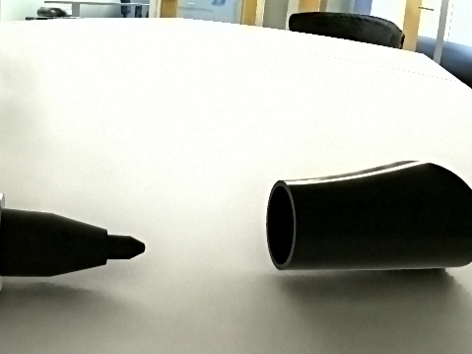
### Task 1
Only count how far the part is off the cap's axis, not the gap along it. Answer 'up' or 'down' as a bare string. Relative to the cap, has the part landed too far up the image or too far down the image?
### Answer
down

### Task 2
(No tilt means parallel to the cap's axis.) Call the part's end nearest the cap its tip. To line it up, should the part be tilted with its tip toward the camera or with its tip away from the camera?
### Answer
Tilt it 11° with its tip toward the camera.

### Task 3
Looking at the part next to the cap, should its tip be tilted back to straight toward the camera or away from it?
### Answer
Its tip should be tilted back toward the camera.

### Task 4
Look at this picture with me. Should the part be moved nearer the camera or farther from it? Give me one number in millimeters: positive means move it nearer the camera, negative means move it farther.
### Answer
+1.9 mm
